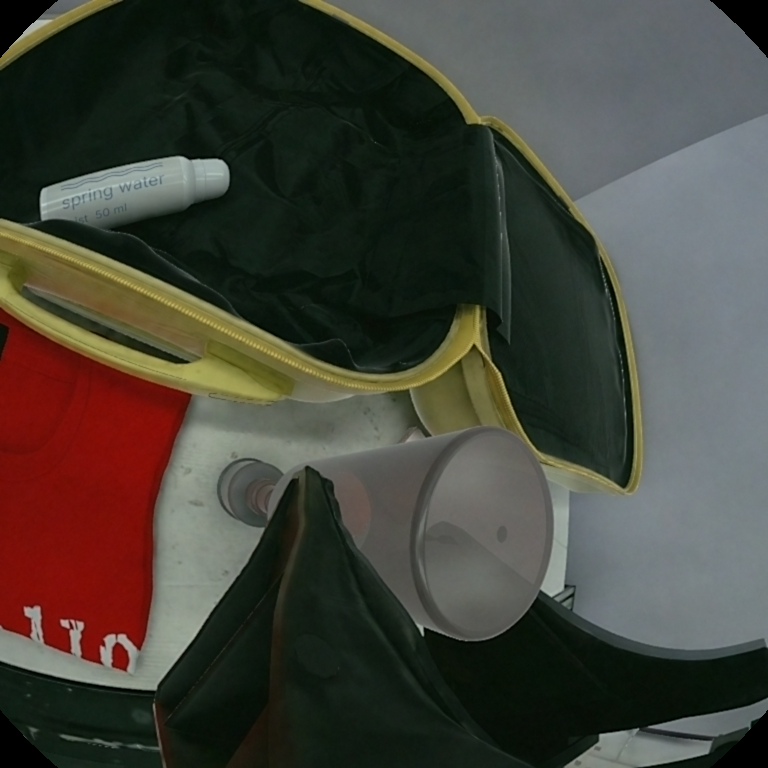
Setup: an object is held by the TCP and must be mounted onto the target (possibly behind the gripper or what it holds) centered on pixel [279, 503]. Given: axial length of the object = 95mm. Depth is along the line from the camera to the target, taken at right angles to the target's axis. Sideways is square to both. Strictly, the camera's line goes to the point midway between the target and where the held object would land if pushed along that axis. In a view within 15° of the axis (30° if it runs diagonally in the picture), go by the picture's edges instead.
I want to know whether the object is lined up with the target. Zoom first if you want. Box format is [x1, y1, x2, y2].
[220, 420, 410, 610]
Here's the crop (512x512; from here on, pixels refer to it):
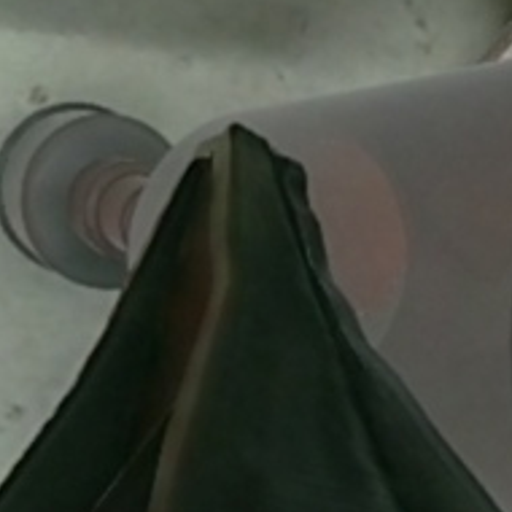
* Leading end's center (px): [276, 257]
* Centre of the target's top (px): [161, 224]
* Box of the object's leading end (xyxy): [128, 107, 405, 404]
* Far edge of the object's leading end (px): [400, 298]
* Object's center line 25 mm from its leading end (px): [349, 269]
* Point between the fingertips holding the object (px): [475, 213]
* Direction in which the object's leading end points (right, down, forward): [-0.56, 0.26, 0.79]
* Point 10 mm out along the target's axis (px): [177, 230]
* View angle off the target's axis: 18°
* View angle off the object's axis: 24°
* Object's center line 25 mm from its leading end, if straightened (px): [348, 281]
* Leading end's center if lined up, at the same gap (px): [218, 246]
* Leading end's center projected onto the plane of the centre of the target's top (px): [211, 234]
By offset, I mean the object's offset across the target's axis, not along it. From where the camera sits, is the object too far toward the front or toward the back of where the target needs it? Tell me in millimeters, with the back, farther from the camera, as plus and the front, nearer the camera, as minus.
+10 mm
